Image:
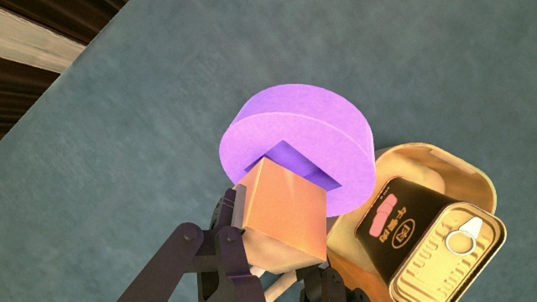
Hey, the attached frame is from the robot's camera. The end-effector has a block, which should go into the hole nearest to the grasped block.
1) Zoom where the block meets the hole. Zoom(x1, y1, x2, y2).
zoom(180, 102, 380, 302)
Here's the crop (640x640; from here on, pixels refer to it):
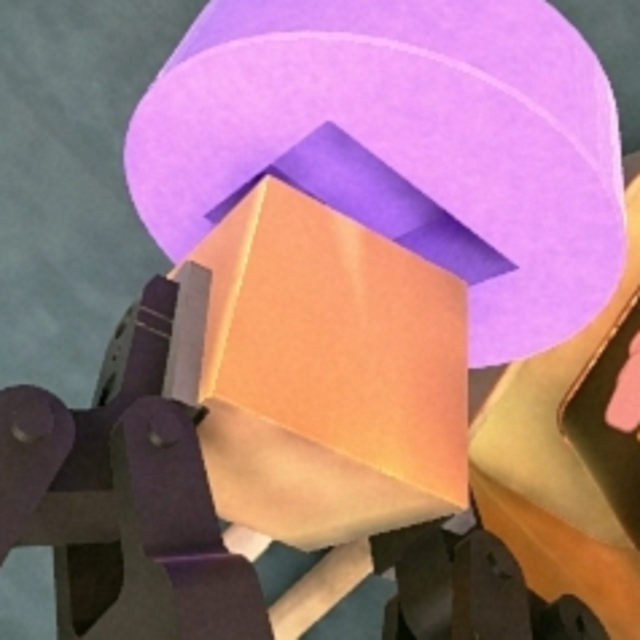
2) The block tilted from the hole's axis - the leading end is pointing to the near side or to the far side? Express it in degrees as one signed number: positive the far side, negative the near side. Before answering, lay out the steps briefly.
If it were straight, the block would be seen about 58° from end-on
It's seen about 56° from end-on
Its back end leans 58 - 56 = 2° to the near side, so its leading end points to the far side
=> 2
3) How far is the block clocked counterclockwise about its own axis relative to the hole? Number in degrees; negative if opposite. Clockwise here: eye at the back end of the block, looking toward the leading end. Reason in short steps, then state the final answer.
Across its leading end, its midline runs from x=211, y=229 to x=396, y=322
Matched to the hole, that would run from x=215, y=225 to x=391, y=325
So it's rolled about 4° counterclockwise
=> 4
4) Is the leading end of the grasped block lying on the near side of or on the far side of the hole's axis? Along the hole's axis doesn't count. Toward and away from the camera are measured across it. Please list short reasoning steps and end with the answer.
Leading end at x=308, y=278, hole at x=350, y=240
Gap along the axis ≈ 11.3 mm
Pushed straight in, it lands at x=320, y=241
Its miss has a component of 10.1 px to the far side
Scale that way ≈ 2.4 px/mm
Offset = 10.1 / 2.4 = 4.2 mm
=> far side
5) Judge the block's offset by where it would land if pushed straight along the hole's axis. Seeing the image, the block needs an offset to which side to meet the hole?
The right
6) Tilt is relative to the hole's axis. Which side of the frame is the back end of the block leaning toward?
Right
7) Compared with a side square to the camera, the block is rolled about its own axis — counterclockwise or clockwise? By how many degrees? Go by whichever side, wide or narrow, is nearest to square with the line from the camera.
29 degrees clockwise
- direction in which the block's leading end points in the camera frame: [0.15, -0.70, 0.70]
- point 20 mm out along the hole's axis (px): x=330, y=309
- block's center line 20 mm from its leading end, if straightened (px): x=284, y=352
